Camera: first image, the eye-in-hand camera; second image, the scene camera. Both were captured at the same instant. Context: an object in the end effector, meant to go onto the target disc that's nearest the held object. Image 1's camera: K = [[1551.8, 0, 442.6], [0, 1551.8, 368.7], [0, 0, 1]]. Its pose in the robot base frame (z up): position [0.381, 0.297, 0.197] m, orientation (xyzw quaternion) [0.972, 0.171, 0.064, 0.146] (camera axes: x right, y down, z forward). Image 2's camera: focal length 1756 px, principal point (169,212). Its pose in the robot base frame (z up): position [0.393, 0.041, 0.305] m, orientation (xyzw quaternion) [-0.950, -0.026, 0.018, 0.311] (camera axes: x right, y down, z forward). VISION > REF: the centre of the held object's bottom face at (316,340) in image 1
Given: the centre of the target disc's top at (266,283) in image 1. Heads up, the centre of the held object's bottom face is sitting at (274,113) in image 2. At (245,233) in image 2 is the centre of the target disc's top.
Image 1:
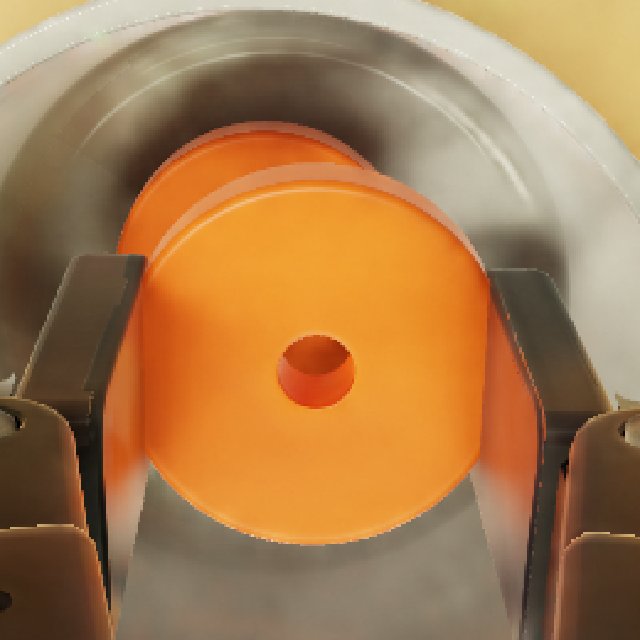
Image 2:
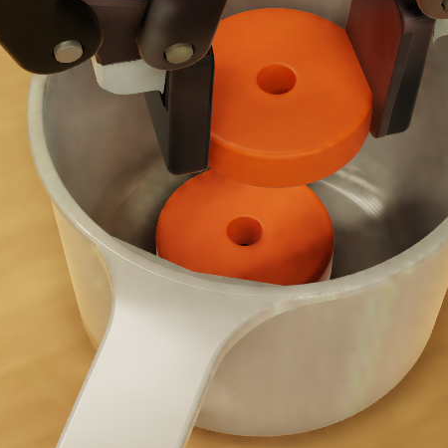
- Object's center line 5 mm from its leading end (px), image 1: (316,355)
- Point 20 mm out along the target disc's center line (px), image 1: (260,330)
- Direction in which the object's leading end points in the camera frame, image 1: [-0.08, -0.31, 0.95]
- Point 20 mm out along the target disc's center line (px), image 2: (246,173)
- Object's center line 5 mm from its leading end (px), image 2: (275,96)
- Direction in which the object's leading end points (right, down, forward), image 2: [0.01, 0.59, 0.81]
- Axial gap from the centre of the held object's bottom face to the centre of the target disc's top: 33.0 mm
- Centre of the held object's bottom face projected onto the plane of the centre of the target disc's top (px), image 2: (269,215)
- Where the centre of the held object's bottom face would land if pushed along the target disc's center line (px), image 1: (317,262)
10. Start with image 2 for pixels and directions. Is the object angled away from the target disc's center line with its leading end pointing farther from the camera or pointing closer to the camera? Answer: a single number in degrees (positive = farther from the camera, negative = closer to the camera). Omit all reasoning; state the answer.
0
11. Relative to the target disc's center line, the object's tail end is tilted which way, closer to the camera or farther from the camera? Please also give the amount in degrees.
0°
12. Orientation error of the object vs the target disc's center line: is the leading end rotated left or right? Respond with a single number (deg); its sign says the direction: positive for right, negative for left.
-1
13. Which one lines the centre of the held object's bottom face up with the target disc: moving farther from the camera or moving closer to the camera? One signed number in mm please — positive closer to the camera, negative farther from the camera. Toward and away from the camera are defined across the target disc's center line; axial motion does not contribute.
4.6
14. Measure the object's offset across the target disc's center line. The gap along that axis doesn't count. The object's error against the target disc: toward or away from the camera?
Away
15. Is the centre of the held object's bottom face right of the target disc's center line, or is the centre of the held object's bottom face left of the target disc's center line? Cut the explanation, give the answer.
Right
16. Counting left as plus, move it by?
4.9 mm
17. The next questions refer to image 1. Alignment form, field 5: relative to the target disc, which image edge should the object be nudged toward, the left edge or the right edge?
Left edge
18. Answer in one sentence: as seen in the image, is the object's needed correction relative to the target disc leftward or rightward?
Its needed correction is leftward.
